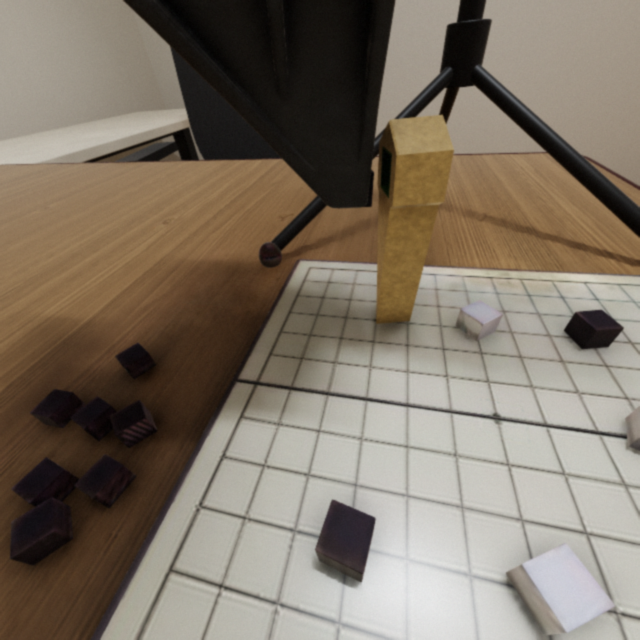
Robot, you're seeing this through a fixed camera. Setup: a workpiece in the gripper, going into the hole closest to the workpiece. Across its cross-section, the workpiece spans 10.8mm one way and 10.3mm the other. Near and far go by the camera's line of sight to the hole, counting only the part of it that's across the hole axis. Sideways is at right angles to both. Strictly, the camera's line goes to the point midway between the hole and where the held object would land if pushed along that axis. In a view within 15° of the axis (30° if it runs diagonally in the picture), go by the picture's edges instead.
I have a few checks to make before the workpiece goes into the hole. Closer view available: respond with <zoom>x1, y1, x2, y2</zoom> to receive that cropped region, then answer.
<zoom>310, 140, 430, 260</zoom>
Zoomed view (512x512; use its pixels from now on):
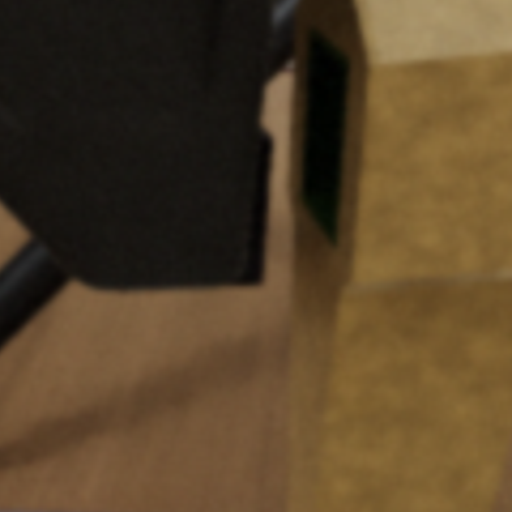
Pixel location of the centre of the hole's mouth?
(322, 136)
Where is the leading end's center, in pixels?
(256, 194)
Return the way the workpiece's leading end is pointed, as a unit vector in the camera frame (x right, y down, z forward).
[1.00, -0.06, 0.01]
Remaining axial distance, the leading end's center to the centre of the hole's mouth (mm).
4.4 mm
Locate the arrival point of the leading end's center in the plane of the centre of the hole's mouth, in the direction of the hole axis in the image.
(312, 188)
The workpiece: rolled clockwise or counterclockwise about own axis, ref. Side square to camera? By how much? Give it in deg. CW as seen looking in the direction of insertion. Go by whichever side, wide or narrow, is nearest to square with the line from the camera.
Clockwise, 15°
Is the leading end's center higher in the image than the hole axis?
No
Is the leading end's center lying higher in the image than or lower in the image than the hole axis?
Lower
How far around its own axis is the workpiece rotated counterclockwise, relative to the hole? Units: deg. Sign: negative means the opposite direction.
0
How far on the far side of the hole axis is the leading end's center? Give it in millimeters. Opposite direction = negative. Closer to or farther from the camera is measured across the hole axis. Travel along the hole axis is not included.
3.3
